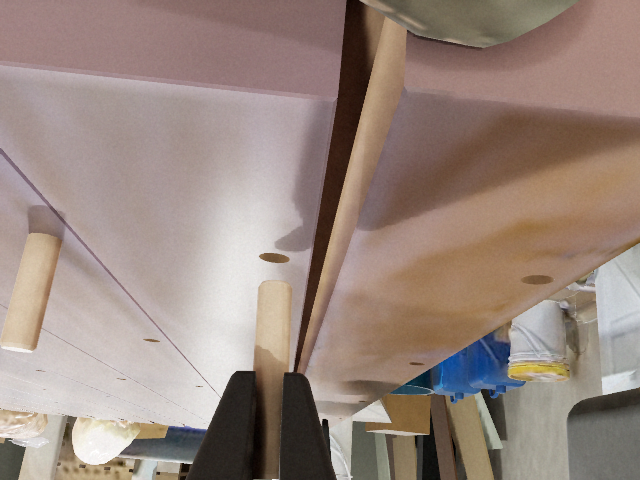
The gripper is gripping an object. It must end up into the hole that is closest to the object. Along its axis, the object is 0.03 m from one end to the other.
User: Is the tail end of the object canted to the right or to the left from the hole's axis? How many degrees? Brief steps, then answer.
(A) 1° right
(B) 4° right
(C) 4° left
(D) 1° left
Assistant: Leading end at (275, 284)
30 mm back along its center line: (265, 479)
If it were straight, that would be at (252, 478)
The difference has a component of 12.7 px to the right
At about 6.78 px/mm, that's 12.7 / 6.78 = 1.9 mm
Its tail end leans asin(1.9 / 30) = 4° that way, so its leading end points to the left
Final answer: B
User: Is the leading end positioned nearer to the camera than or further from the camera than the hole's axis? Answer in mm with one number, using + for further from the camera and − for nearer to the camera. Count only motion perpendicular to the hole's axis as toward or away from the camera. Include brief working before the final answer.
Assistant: Leading end at (275, 284), hole at (274, 258)
Gap along the axis ≈ 5.4 mm
Pushed straight in, it lands at (279, 253)
Its miss has a component of 5.4 px nearer to the camera
Scale that way ≈ 1.84 px/mm
Offset = 5.4 / 1.84 = 2.9 mm
Final answer: -2.9
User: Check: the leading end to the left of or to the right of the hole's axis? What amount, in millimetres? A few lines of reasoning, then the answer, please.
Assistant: Leading end at (275, 284), hole at (274, 258)
Gap along the axis ≈ 5.4 mm
Pushed straight in, it lands at (279, 253)
Its miss has a component of 4.0 px to the right
Scale that way ≈ 5.9 px/mm
Offset = 4.0 / 5.9 = 0.7 mm
Final answer: 0.7 mm right
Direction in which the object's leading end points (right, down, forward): [0.02, -0.93, 0.36]
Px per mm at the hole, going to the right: 5.8
